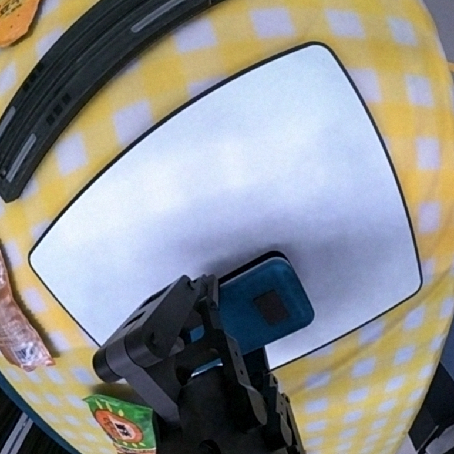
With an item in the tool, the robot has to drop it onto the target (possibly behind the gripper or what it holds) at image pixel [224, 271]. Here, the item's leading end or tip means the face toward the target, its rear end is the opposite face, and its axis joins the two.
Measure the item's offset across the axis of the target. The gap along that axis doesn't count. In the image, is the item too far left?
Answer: No

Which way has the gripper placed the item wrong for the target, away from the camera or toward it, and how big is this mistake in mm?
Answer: Away from the camera, 27 mm.

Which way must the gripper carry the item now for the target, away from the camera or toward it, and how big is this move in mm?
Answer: Toward the camera, 27 mm.

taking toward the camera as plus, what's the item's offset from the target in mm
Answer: -27 mm

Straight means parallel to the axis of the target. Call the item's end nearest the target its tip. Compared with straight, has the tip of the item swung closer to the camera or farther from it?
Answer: closer

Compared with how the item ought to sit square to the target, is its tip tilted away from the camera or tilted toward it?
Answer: Toward it
